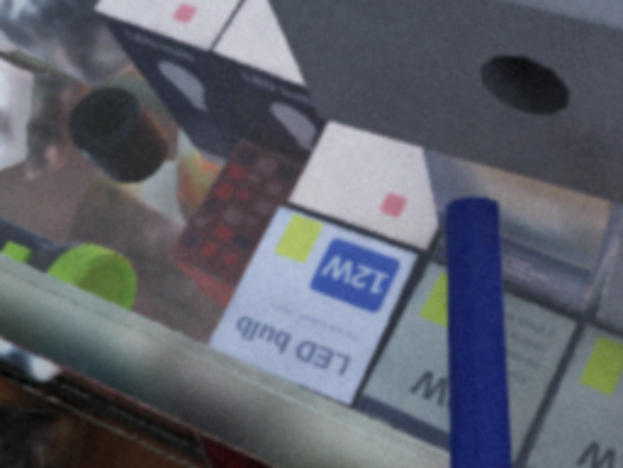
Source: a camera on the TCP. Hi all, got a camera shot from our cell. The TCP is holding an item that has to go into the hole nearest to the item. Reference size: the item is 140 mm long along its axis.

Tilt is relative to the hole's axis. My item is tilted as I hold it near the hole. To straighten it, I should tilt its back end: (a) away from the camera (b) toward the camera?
b
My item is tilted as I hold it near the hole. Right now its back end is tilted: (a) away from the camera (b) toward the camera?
a
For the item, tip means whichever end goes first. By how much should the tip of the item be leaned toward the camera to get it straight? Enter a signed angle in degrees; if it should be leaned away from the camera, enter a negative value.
-2°
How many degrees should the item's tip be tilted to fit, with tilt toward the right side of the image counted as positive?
22°
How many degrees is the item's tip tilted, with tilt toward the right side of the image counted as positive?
-22°
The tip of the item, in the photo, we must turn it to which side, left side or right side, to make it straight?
right
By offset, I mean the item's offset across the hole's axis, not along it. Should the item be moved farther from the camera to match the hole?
No
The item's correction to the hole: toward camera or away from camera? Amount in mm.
Toward camera, 4 mm.
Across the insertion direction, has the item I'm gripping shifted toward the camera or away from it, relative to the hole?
It has shifted away from the camera.
